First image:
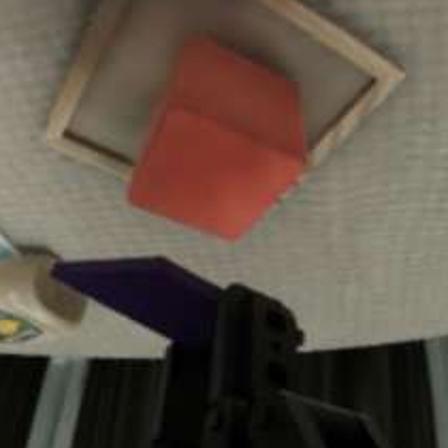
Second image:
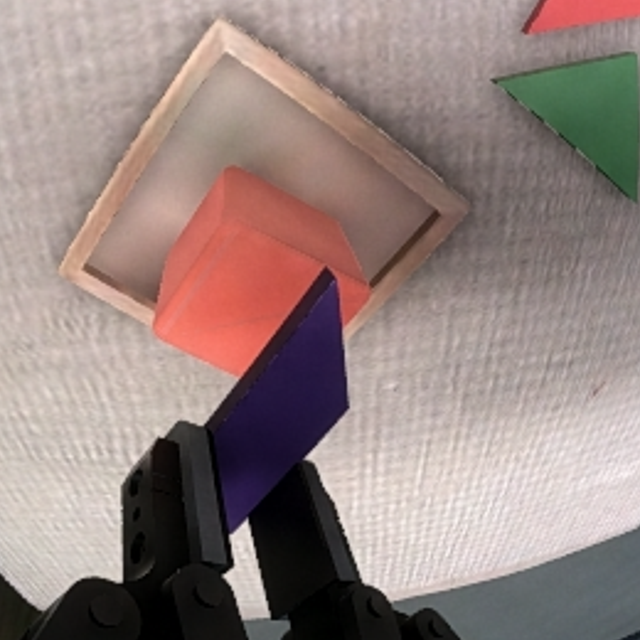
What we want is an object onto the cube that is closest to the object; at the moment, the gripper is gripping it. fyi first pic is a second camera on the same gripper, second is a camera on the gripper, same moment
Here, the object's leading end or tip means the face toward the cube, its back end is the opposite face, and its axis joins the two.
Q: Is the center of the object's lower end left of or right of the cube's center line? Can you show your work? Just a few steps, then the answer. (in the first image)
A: Leading end at [179, 299], cube at [209, 186]
Gap along the axis ≈ 47.3 mm
Pushed straight on, it lands at [193, 186]
Its miss has a component of 16.0 px left
Scale that way ≈ 2.76 px/mm
Offset = 16.0 / 2.76 = 5.8 mm
Final answer: left
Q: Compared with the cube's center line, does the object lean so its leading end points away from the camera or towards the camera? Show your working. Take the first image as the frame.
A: Leading end at [179, 299]
10 mm back along its center line: [172, 324]
If it were straight, that would be at [176, 328]
The difference has a component of 2.8 px towards the camera
At about 1.56 px/mm, that's 2.8 / 1.56 = 1.8 mm
Its back end leans asin(1.8 / 10) = 10° that way, so its leading end points away from the camera
Final answer: away
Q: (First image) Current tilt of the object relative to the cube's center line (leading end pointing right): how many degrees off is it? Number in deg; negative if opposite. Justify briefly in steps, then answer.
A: Leading end at [179, 299]
10 mm back along its center line: [172, 324]
If it were straight, that would be at [176, 328]
The difference has a component of 3.7 px left
At about 3.47 px/mm, that's 3.7 / 3.47 = 1.1 mm
Its back end leans asin(1.1 / 10) = 6° that way, so its leading end points right
Final answer: 6
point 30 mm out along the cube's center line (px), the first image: [203, 253]
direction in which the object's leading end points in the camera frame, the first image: [0.20, -0.56, 0.80]
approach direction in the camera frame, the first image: [0.10, -0.71, 0.69]
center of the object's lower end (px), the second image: [268, 416]
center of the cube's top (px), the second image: [260, 318]
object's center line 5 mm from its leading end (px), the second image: [273, 430]
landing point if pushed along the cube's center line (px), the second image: [260, 303]
